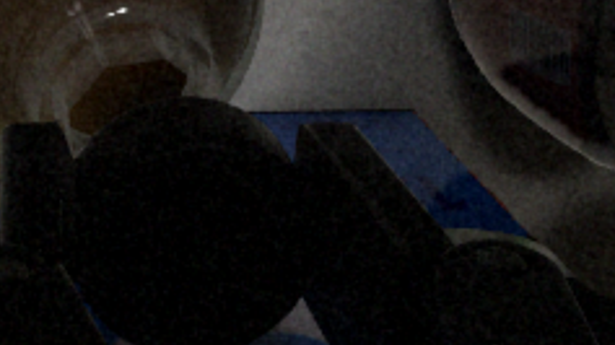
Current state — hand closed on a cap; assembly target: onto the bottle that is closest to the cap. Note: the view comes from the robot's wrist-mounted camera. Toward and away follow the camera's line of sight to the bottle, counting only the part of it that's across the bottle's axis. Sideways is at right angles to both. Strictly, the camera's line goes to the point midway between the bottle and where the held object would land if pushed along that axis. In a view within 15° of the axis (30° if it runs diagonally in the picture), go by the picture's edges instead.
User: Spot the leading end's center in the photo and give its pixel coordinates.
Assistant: (179, 207)
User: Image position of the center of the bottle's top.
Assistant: (142, 130)
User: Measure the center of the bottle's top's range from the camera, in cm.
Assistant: 18.7 cm
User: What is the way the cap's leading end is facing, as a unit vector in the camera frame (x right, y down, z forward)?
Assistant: [-0.05, -0.32, 0.95]
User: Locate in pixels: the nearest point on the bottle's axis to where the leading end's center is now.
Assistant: (170, 194)
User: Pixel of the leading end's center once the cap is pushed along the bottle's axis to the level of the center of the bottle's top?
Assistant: (150, 142)
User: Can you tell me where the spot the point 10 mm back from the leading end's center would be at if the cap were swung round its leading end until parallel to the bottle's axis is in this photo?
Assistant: (194, 243)
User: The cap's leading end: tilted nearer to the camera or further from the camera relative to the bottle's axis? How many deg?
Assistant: Further, 2°
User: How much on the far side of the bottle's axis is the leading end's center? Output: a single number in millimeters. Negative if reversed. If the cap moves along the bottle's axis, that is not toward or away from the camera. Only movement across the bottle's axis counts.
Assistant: +2.2
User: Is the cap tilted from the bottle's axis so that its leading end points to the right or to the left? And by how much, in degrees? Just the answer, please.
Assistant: 0°
